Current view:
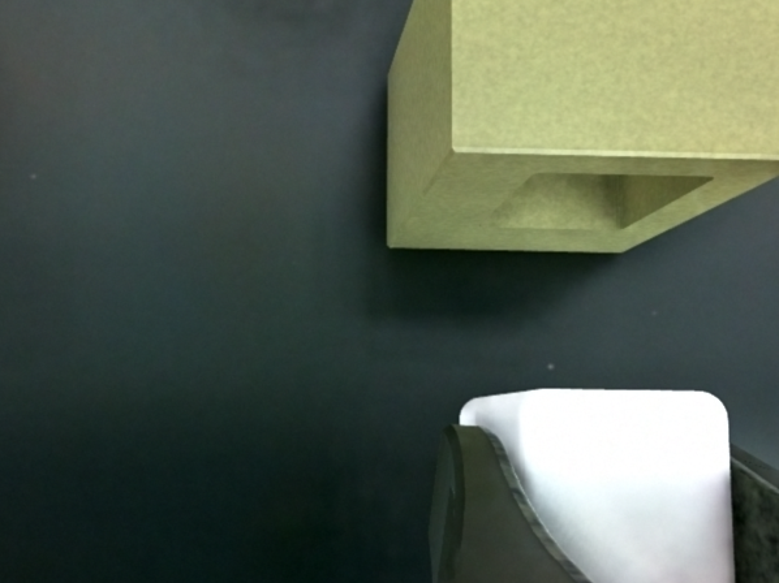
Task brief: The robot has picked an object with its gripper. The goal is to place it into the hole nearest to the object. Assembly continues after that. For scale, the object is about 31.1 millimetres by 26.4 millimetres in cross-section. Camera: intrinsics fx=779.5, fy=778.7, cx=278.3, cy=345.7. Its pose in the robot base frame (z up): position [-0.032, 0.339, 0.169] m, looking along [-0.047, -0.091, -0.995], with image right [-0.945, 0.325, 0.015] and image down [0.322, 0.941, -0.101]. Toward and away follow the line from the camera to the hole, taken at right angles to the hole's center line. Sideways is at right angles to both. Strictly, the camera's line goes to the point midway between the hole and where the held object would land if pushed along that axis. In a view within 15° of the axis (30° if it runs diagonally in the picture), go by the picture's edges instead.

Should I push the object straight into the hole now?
No. Move the object 1.6 mm right and 23.1 mm away from the camera. Then push it straight in.
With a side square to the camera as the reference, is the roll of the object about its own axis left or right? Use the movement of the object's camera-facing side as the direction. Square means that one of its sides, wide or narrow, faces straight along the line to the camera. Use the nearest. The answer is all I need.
Right
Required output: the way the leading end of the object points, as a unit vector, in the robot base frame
[-0.34, -0.94, 0.00]
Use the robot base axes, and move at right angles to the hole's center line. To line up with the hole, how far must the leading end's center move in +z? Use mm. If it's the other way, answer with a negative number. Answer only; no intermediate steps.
-20.8
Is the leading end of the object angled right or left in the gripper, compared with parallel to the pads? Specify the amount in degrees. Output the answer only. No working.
0°
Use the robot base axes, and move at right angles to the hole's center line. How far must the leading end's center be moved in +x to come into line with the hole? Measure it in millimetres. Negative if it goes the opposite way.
-9.6
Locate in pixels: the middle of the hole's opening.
(583, 204)
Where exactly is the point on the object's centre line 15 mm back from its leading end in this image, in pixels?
(578, 500)
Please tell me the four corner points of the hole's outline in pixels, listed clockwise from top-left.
(477, 227), (534, 172), (718, 176), (621, 230)
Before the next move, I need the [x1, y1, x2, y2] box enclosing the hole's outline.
[477, 172, 718, 230]
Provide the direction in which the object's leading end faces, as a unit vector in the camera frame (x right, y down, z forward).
[0.01, -0.99, 0.10]
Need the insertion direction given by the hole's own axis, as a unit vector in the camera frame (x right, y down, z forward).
[0.02, -0.99, 0.10]
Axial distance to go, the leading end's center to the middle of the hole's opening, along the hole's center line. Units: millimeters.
34.3 mm
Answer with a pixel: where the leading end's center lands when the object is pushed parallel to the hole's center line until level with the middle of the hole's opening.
(571, 163)
